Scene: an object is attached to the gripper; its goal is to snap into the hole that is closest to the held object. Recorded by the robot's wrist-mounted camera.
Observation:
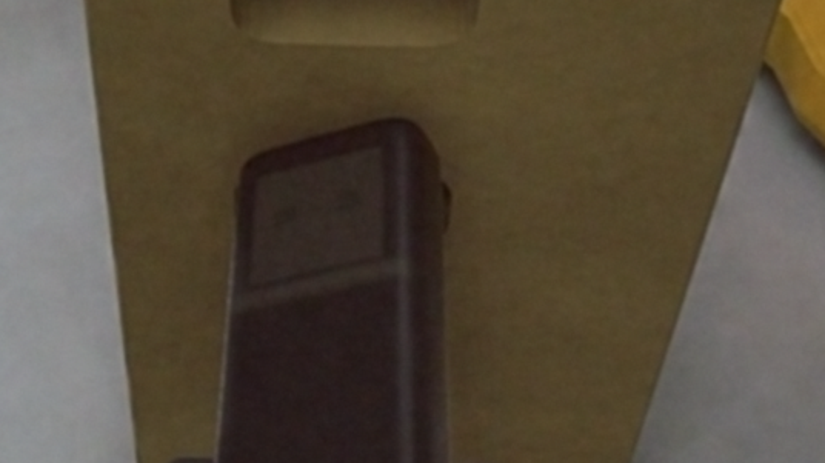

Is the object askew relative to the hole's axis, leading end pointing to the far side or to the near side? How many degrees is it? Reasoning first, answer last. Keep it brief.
Leading end at (339,156)
20 mm back along its center line: (334,343)
If it were straight, that would be at (336,342)
The difference has a component of 1.5 px to the far side
At about 6.82 px/mm, that's 1.5 / 6.82 = 0.2 mm
Its rear end leans asin(0.2 / 20) = 1° that way, so its leading end points to the near side
Answer: 1 degree to the near side
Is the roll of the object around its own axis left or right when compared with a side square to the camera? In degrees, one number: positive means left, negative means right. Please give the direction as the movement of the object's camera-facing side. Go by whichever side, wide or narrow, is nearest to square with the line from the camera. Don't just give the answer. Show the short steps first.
Across its leading end, its midline runs from (249,179) to (433,133)
Square to the camera, that would run from (240,154) to (438,159)
So it's rolled about 23° left
Answer: 23
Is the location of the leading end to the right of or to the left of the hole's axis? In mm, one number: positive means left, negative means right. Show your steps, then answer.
Leading end at (339,156), hole at (342,209)
Gap along the axis ≈ 1.3 mm
Pushed straight in, it lands at (339,146)
Its miss has a component of 4.0 px left
Scale that way ≈ 10.61 px/mm
Offset = 4.0 / 10.61 = 0.4 mm
Answer: 0.4
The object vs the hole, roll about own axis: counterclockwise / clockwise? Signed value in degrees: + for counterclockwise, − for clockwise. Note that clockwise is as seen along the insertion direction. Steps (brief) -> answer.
Across its leading end, its midline runs from (249,179) to (433,133)
Matched to the hole, that would run from (240,153) to (438,160)
So it's rolled about 24° counterclockwise
Answer: 24
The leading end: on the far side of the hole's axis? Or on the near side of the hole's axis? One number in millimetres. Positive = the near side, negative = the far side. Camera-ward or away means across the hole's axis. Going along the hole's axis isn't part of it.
9.3
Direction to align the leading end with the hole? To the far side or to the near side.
Far side
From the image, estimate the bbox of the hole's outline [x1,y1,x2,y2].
[233, 169, 452, 246]
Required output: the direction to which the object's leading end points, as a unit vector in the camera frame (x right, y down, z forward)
[0.02, -0.72, 0.70]
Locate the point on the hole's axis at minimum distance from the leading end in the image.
(342,219)
